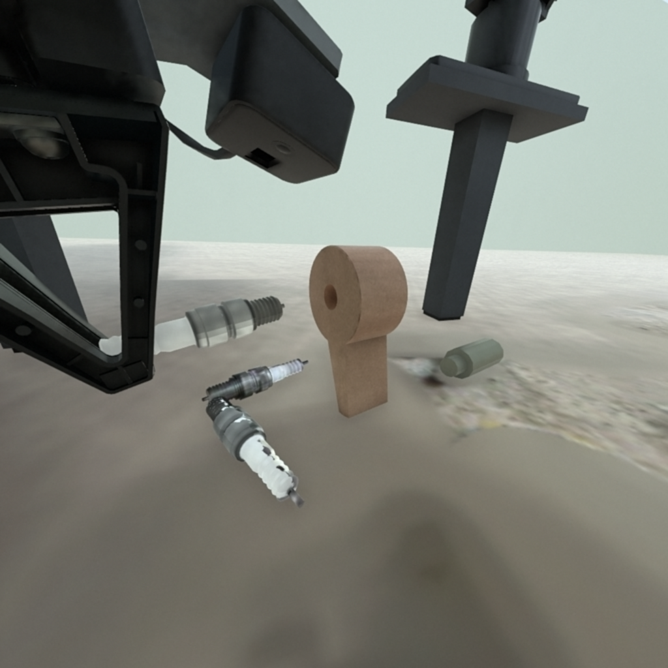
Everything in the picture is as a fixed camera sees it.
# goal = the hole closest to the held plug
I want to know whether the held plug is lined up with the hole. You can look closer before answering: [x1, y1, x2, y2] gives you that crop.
[200, 220, 420, 440]
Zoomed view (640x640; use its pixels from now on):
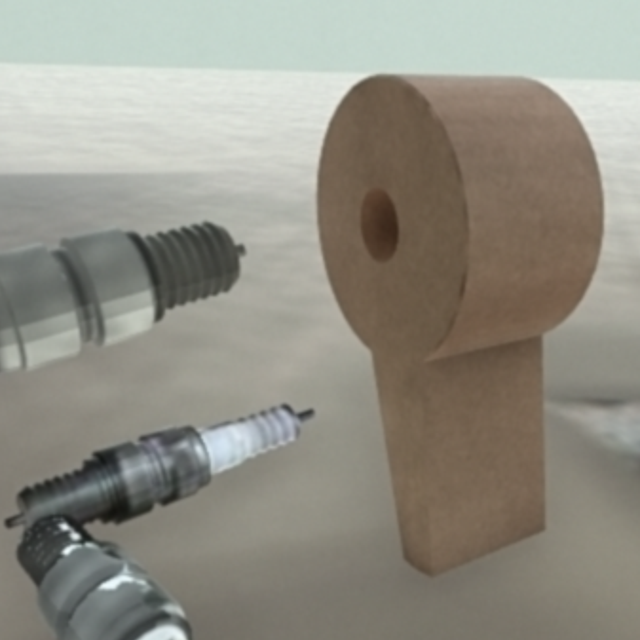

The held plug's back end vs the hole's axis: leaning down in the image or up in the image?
down

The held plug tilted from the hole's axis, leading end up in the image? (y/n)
yes

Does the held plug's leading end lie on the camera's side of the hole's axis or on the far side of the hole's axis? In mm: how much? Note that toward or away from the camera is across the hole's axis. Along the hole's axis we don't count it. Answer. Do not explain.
0.3 mm to the camera's side

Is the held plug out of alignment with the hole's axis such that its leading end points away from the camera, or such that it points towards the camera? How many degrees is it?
6° away

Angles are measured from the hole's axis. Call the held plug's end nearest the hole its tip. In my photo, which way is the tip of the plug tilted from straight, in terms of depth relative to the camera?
Away from the camera

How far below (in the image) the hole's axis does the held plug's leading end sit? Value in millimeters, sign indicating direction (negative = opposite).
1.6

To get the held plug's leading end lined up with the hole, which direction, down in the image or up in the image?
up
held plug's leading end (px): (245, 249)
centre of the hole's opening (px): (378, 225)
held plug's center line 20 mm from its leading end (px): (140, 277)
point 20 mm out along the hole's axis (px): (288, 235)
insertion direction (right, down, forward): [0.85, -0.17, 0.50]
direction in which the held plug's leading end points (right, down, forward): [0.77, -0.31, 0.57]
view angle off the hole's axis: 60°
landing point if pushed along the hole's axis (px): (380, 233)
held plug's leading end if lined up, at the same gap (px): (243, 240)
